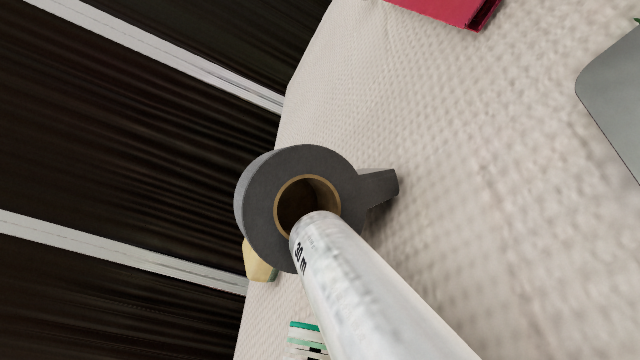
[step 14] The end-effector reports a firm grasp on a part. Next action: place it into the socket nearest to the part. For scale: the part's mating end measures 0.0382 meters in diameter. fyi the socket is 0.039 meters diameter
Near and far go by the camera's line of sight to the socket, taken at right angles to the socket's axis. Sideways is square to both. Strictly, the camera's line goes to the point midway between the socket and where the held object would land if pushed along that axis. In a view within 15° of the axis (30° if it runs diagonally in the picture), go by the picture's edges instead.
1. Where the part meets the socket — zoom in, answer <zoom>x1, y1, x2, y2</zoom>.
<zoom>230, 100, 490, 360</zoom>
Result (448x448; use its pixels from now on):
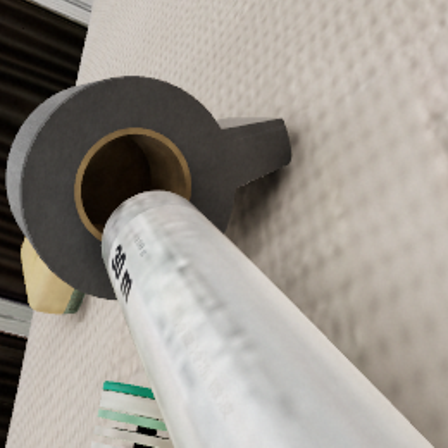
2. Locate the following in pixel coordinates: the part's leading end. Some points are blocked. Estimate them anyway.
(152, 239)
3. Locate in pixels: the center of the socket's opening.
(134, 189)
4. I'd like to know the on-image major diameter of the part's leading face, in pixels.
106
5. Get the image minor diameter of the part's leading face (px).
95
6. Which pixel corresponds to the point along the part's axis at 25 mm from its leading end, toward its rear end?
(172, 269)
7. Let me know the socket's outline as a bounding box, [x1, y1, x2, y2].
[80, 134, 185, 243]
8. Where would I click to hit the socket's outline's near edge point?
(87, 164)
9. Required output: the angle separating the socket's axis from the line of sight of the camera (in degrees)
19
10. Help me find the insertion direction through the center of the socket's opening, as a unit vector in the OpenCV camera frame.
[-0.33, -0.03, 0.94]
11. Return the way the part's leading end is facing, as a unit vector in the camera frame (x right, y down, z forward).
[-0.25, -0.21, 0.95]
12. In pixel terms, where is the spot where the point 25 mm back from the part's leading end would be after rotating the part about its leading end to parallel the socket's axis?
(179, 255)
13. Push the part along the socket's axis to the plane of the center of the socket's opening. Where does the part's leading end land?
(148, 236)
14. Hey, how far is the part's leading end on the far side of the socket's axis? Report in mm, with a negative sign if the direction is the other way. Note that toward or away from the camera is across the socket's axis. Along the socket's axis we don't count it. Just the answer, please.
12.5
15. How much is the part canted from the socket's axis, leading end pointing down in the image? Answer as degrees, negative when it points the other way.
-11
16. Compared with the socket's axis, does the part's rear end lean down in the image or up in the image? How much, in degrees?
11 degrees down
